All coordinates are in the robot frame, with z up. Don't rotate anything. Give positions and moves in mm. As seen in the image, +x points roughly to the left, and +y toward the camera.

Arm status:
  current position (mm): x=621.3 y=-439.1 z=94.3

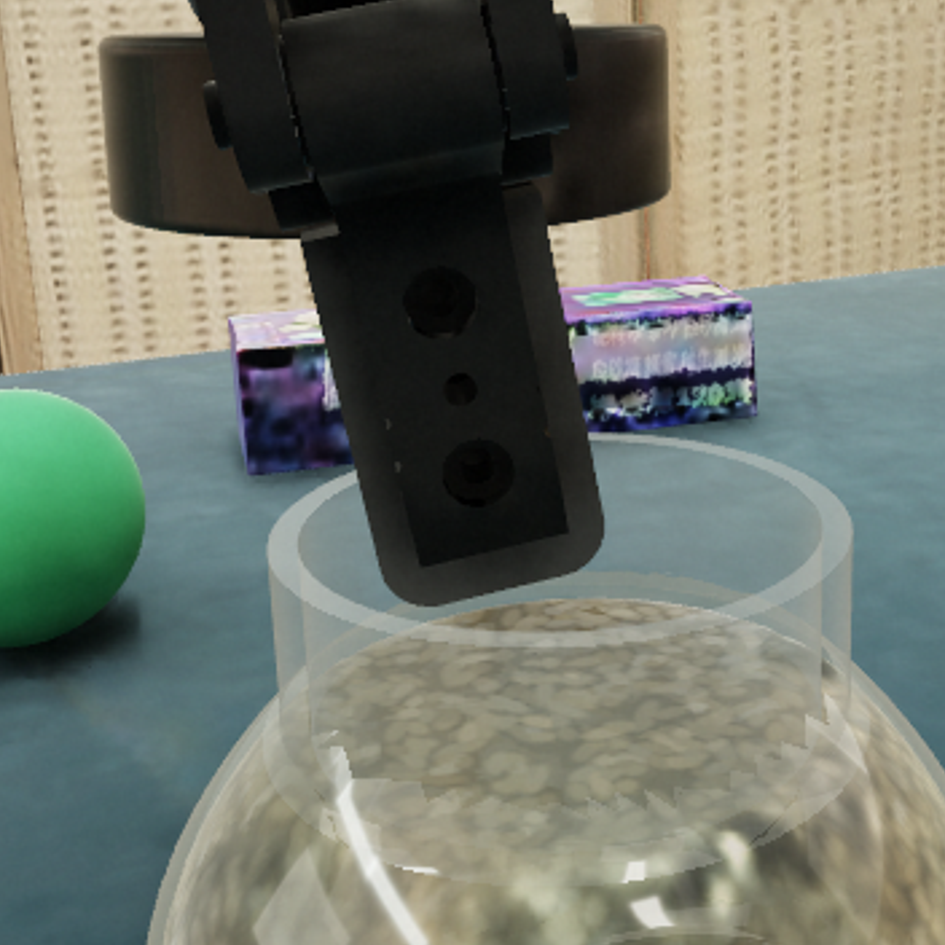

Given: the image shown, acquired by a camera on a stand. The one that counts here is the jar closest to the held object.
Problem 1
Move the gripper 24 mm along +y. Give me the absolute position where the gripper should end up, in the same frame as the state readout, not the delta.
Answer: x=621.3 y=-415.1 z=94.3
